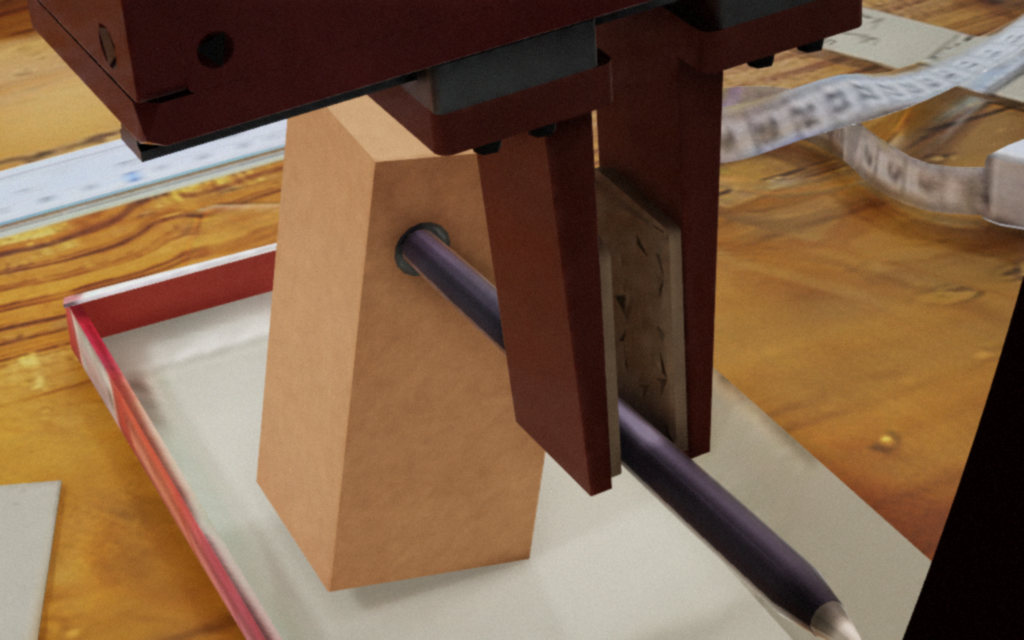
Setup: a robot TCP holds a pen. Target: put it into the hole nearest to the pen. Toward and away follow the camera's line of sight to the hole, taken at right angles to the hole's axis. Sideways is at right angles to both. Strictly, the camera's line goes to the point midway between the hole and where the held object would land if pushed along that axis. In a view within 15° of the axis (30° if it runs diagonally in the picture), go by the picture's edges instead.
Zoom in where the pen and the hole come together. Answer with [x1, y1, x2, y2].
[360, 180, 540, 360]
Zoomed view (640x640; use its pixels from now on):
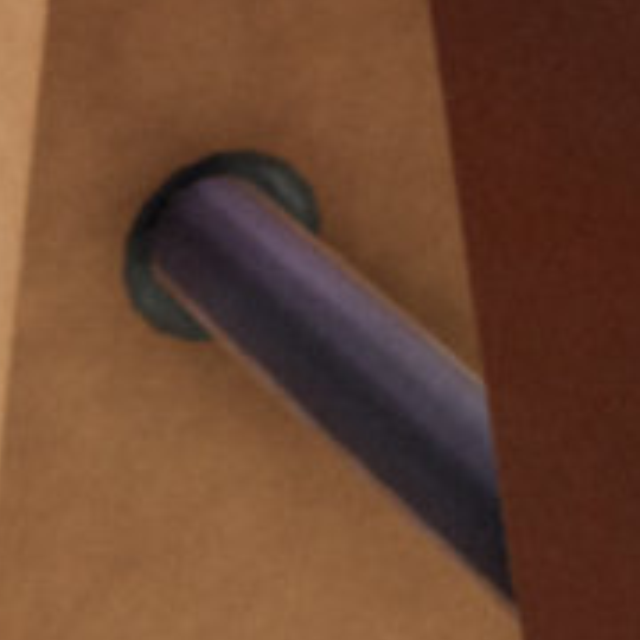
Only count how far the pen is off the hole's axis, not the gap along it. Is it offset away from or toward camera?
Toward
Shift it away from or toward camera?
Away
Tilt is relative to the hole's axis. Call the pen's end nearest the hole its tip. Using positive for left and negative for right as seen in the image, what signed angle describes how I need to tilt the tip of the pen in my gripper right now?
-4°
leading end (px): (198, 227)
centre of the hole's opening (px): (222, 246)
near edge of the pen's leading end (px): (162, 186)
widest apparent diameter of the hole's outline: 184 px
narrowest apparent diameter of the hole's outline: 146 px
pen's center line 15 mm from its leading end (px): (341, 357)
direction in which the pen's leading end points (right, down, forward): [-0.48, -0.43, 0.77]
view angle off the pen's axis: 37°
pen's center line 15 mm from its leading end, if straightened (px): (324, 372)
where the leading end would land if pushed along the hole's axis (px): (193, 222)
